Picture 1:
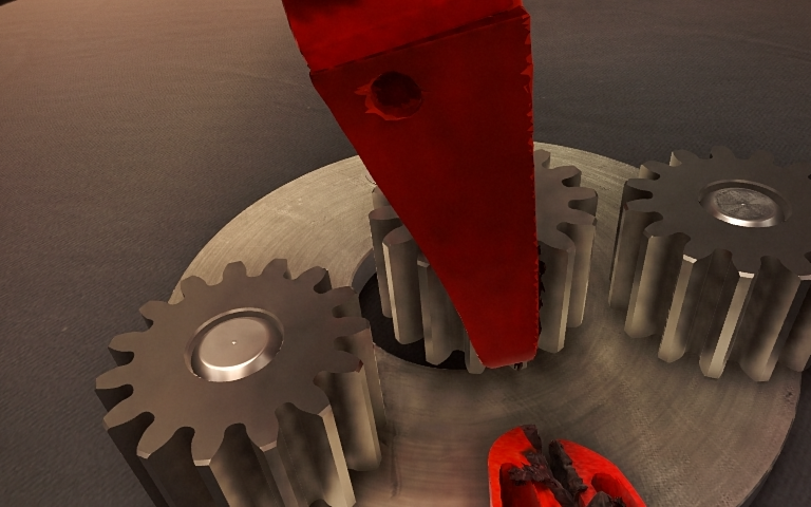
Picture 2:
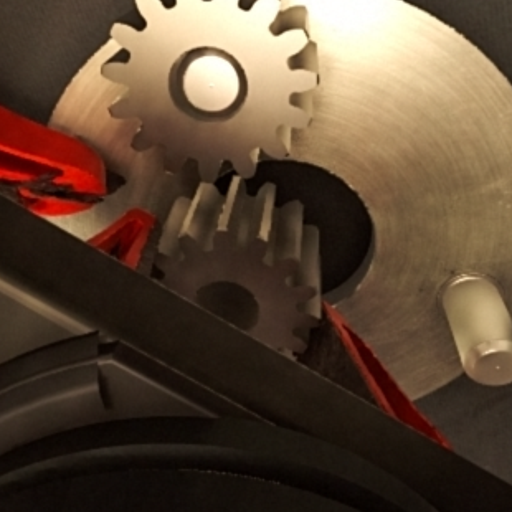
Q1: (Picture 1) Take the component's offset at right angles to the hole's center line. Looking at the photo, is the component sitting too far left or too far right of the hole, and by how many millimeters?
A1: Too far right, 4.9 mm
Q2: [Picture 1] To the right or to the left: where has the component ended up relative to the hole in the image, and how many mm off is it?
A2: To the right, 4.9 mm
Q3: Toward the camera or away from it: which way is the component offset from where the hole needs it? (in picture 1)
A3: Toward
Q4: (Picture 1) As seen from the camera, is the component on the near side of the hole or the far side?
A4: near
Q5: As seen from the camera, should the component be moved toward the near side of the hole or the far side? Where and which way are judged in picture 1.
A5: far
